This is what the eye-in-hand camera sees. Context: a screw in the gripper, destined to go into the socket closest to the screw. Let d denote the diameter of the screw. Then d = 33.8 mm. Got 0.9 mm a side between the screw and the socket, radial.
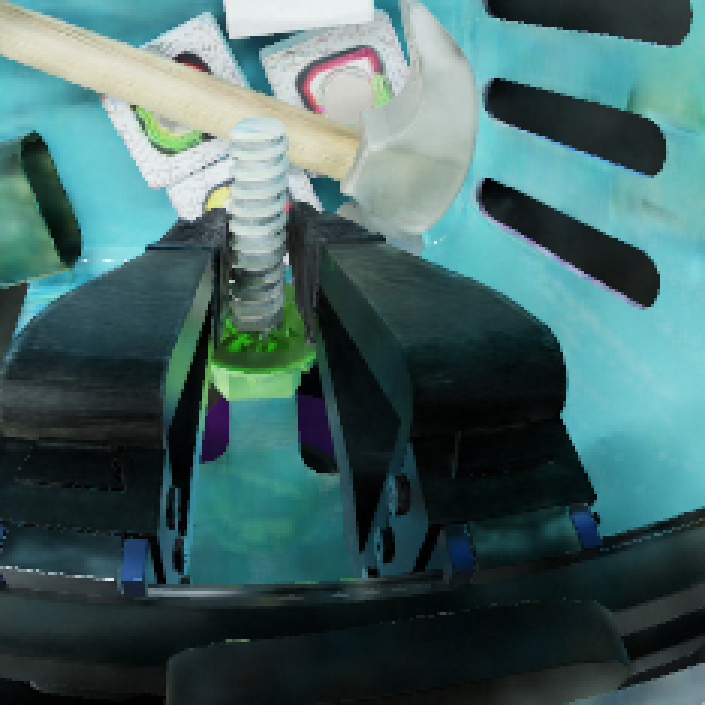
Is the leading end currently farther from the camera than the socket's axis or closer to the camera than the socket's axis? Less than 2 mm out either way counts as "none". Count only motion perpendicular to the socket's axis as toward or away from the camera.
closer
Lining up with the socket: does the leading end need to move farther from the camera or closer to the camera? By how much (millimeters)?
farther, 18.0 mm
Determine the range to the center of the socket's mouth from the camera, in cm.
20.6 cm
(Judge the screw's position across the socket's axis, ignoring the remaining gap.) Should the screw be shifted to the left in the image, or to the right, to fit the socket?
It should be shifted to the right.
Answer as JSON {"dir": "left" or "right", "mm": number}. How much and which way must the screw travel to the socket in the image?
{"dir": "right", "mm": 6.1}
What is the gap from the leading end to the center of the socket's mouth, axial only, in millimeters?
54.4 mm
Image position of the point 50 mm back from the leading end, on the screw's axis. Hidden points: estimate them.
(258, 167)
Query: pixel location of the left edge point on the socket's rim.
(215, 481)
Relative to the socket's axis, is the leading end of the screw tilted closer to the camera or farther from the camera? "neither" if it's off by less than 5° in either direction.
farther
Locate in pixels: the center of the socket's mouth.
(277, 483)
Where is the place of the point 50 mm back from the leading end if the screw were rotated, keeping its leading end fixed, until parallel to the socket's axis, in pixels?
(257, 154)
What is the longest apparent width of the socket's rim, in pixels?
124 px
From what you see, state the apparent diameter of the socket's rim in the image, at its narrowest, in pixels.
80 px
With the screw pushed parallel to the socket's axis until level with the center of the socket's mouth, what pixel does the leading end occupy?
(254, 525)
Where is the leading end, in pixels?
(256, 364)
